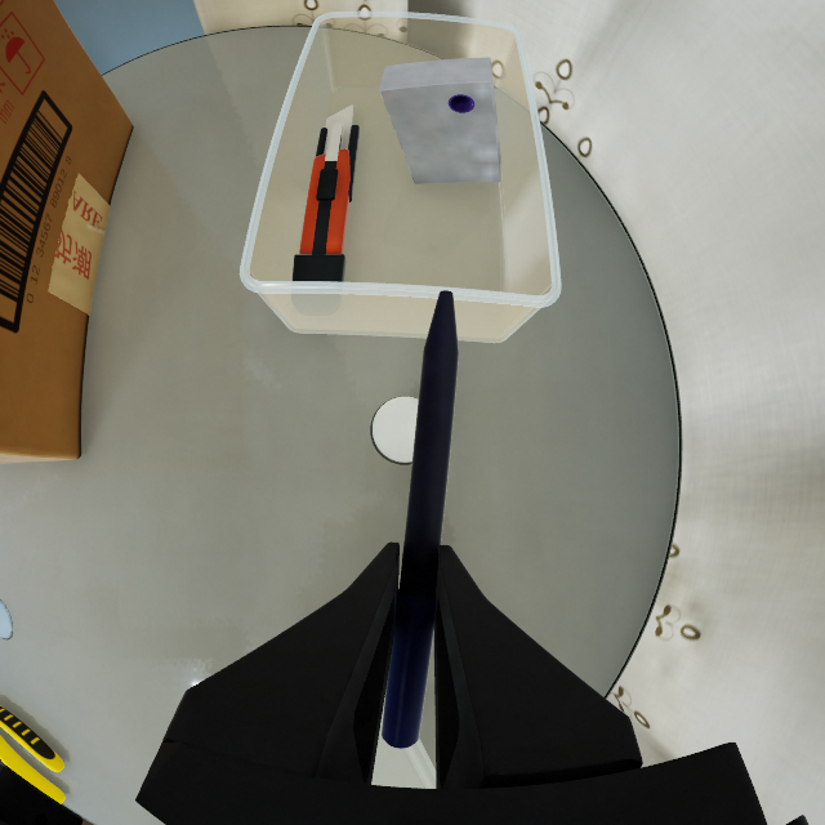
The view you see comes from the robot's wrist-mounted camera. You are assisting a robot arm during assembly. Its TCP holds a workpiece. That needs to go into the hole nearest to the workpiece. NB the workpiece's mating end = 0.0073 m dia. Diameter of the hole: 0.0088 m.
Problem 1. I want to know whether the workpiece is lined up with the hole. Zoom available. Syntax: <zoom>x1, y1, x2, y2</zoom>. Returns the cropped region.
<zoom>270, 10, 660, 400</zoom>
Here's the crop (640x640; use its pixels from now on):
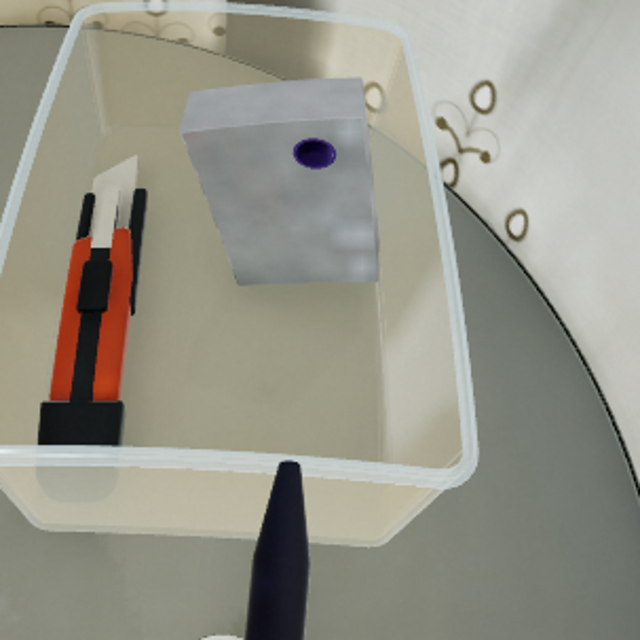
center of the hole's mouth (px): (314, 153)
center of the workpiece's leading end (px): (290, 459)
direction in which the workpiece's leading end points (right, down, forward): [0.10, -0.99, 0.12]
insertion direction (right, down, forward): [0.10, -0.98, 0.14]
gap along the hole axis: 87 mm
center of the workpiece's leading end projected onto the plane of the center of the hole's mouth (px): (315, 141)
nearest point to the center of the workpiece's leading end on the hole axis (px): (289, 469)
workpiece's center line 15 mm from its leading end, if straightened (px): (283, 539)
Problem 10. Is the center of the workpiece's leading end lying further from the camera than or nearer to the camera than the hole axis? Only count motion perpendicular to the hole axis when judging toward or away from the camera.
nearer
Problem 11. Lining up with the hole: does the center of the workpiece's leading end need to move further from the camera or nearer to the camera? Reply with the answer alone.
further
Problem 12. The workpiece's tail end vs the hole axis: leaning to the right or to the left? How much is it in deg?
0 degrees
